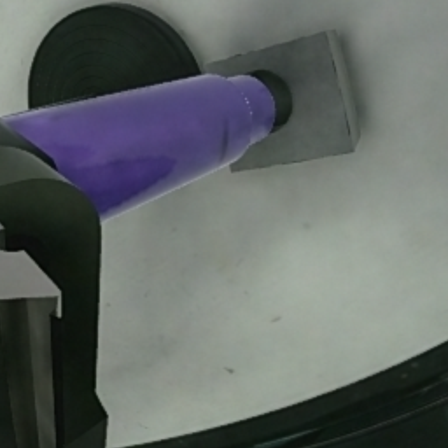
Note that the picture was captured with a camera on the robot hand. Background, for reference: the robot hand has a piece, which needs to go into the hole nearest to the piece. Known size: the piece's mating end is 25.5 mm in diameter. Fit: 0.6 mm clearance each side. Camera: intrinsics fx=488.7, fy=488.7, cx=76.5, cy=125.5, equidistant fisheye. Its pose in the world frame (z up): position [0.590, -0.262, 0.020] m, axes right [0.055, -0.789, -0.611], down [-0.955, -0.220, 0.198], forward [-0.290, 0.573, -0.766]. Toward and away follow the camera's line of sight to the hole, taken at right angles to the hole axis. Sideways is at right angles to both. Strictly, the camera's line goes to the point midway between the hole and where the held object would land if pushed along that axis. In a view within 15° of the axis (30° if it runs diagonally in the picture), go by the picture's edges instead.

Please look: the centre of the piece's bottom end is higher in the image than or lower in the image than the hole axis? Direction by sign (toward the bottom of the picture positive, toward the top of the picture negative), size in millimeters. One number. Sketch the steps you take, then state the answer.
Leading end at (247, 108), hole at (261, 102)
Gap along the axis ≈ 18.9 mm
Pushed straight in, it lands at (262, 100)
Its miss has a component of 1.1 px toward the top of the picture
Scale that way ≈ 2.45 px/mm
Offset = 1.1 / 2.45 = 0.4 mm
Answer: -0.4

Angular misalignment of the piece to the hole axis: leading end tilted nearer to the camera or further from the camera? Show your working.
Leading end at (247, 108)
50 mm back along its center line: (156, 139)
If it were straight, that would be at (193, 137)
The difference has a component of 35.9 px further from the camera
At about 2.96 px/mm, that's 35.9 / 2.96 = 12.1 mm
Its rear end leans asin(12.1 / 50) = 14° that way, so its leading end points nearer to the camera
Answer: nearer

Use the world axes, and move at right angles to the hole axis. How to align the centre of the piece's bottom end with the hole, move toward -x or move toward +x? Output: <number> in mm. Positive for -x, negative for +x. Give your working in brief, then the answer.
Move toward the bottom of the picture ≈ 0.4 mm, along [-0.78, -0.63, 0.00]
Move further from the camera ≈ 0.6 mm, along [-0.63, 0.78, 0.00]
x: 0.4 × -0.78 + 0.6 × -0.63 = -0.7 mm
Answer: 0.7

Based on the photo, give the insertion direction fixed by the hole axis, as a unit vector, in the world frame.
[0.00, 0.00, -1.00]

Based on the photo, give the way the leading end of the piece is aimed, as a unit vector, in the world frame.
[0.08, -0.25, -0.97]

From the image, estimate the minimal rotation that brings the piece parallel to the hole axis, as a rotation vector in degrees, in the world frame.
[14, 4, 0]

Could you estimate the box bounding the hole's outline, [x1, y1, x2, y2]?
[231, 69, 292, 134]

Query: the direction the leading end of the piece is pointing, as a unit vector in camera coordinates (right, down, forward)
[0.79, -0.21, 0.57]
